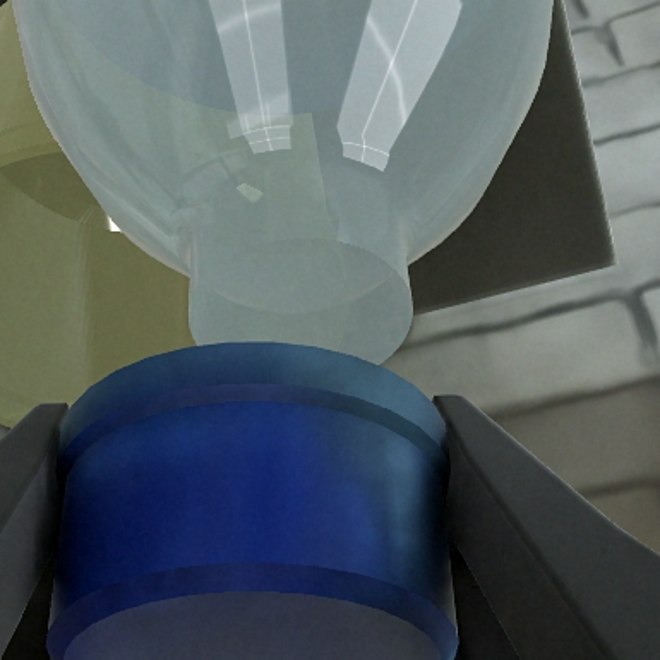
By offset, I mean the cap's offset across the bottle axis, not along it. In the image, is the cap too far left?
Yes
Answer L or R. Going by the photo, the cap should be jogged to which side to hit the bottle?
R
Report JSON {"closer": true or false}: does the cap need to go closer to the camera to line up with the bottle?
{"closer": false}
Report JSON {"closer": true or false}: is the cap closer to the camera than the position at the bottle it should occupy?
{"closer": true}
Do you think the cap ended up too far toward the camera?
Yes
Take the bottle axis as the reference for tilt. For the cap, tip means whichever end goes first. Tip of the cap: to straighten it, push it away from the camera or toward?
Away
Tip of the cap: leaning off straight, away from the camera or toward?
Toward
